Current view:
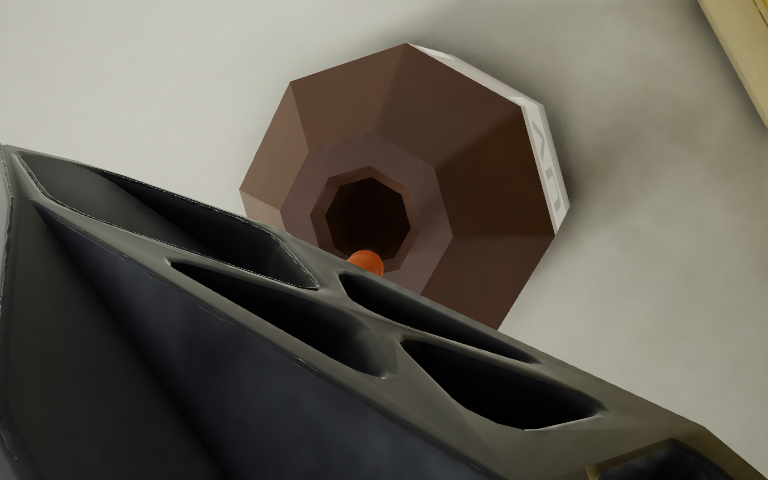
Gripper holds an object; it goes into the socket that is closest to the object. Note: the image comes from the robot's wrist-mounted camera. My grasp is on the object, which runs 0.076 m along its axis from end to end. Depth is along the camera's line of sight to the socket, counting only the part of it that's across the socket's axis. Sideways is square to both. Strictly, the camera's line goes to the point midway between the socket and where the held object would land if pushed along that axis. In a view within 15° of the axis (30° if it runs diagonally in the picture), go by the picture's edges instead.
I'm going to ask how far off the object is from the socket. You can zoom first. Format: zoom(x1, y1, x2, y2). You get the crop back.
zoom(200, 110, 490, 400)
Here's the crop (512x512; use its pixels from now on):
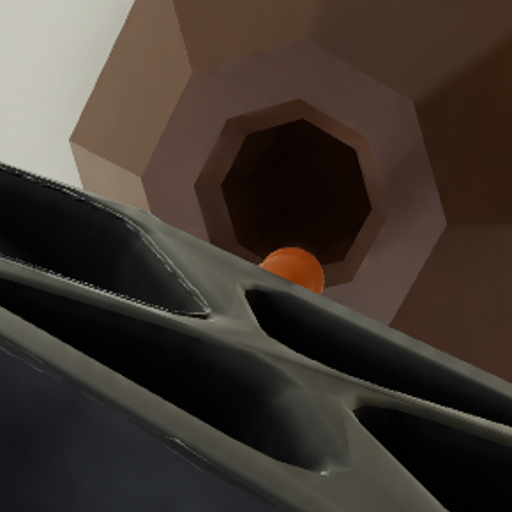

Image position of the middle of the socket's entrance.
(289, 200)

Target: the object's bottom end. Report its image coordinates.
(300, 273)

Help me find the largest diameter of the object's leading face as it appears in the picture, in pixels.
61

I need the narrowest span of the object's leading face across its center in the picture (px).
56

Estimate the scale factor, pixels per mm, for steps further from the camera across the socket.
12.8

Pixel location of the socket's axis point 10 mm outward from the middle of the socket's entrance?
(244, 221)

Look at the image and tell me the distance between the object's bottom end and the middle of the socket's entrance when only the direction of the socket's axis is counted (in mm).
5.0

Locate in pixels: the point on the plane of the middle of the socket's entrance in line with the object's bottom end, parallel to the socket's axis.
(320, 261)

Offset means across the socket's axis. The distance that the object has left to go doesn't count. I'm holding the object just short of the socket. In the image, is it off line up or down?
down
